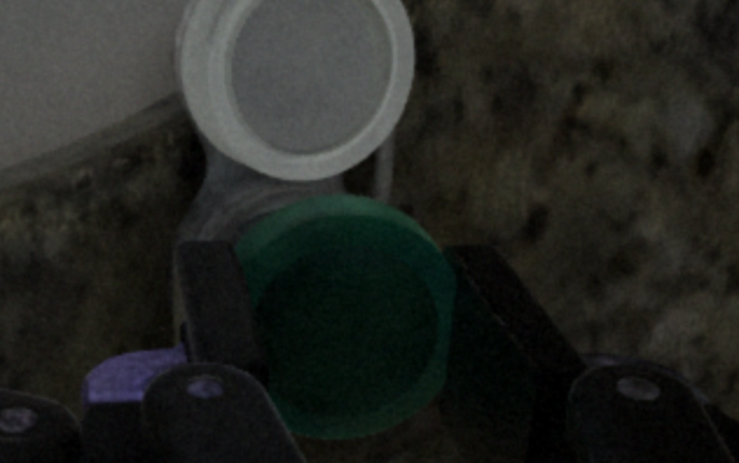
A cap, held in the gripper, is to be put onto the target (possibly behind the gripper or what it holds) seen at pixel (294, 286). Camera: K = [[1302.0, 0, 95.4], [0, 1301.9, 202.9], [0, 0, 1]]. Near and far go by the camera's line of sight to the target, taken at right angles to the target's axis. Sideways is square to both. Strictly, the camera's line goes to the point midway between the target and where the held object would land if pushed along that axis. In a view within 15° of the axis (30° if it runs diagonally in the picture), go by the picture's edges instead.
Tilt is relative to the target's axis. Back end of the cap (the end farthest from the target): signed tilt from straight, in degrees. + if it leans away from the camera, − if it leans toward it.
-10°

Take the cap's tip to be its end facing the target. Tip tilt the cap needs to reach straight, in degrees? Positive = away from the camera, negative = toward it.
-10°

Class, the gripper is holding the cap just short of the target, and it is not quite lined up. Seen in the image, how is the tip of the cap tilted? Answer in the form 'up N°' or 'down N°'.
up 15°
